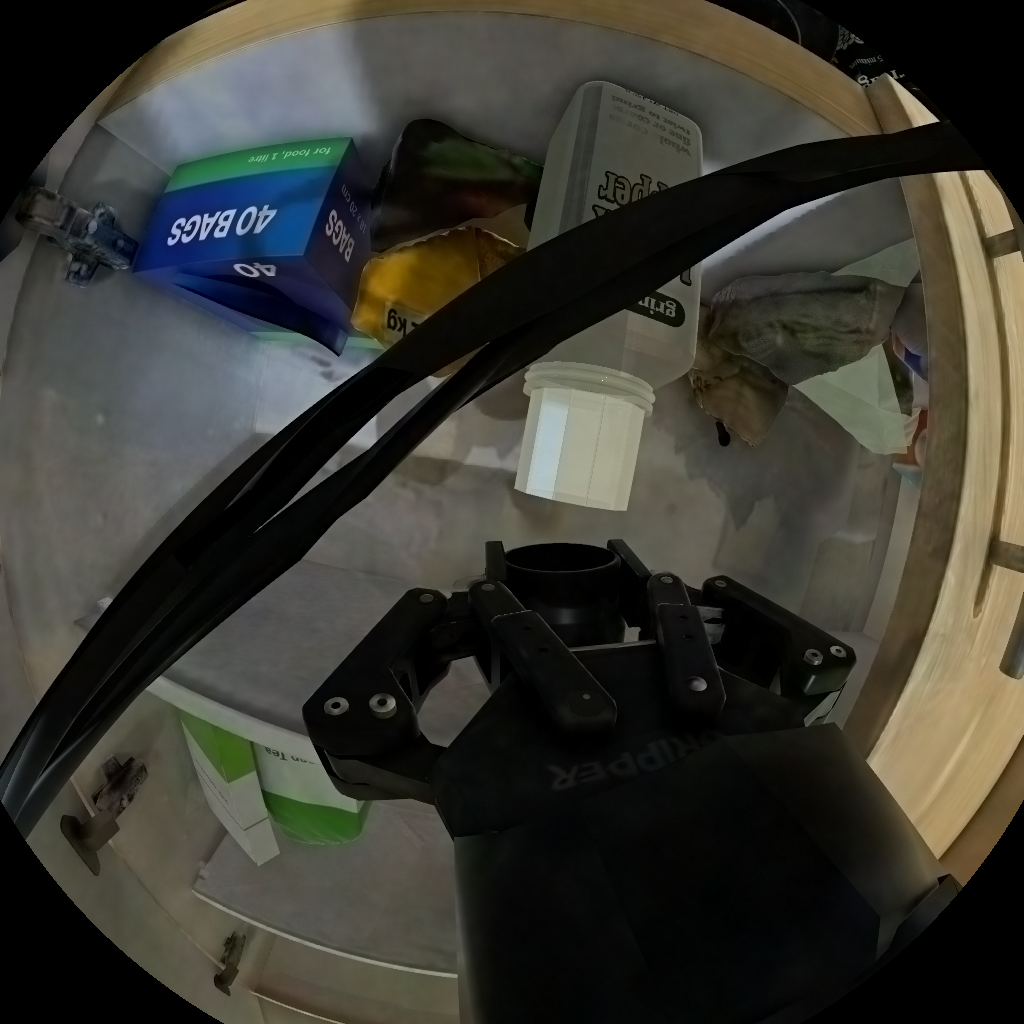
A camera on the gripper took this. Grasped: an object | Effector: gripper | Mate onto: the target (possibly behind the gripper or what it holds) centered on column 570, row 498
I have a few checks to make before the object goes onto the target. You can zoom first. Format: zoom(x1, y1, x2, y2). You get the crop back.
zoom(470, 440, 690, 660)
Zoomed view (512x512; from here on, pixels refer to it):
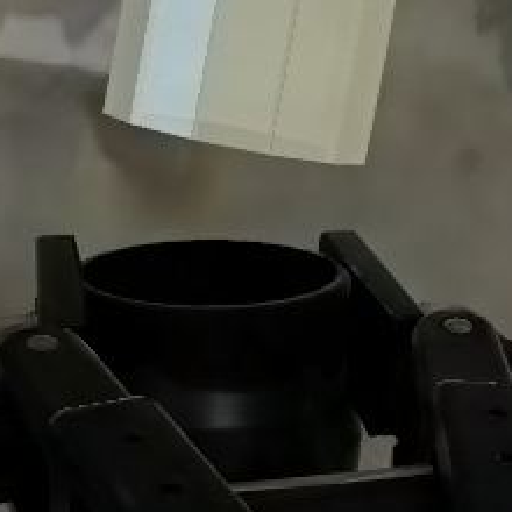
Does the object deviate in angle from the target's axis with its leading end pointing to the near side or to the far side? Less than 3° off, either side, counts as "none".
none
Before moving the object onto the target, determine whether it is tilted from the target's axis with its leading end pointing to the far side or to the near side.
Near side
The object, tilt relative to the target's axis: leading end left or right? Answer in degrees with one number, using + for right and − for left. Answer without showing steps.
-11
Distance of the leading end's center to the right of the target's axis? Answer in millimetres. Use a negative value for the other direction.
0.2
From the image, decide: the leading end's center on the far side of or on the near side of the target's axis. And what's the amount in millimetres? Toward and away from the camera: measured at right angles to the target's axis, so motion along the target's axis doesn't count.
Unclear from this view: probably between 8.0 mm to the near side and 10.0 mm to the far side. A closer look or another angle would help.
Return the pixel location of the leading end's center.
[209, 268]
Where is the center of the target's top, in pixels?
[234, 135]
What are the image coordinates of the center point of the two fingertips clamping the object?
[196, 276]
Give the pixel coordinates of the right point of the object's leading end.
[350, 268]
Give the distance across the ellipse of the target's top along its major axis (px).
261 px
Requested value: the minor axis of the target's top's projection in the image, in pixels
23 px
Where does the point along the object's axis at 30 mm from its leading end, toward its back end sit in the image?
[208, 432]
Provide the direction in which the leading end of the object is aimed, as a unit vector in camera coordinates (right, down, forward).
[-0.03, -0.99, -0.15]
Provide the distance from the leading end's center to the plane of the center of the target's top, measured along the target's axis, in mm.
23.0 mm
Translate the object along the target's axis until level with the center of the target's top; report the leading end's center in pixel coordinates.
[236, 132]
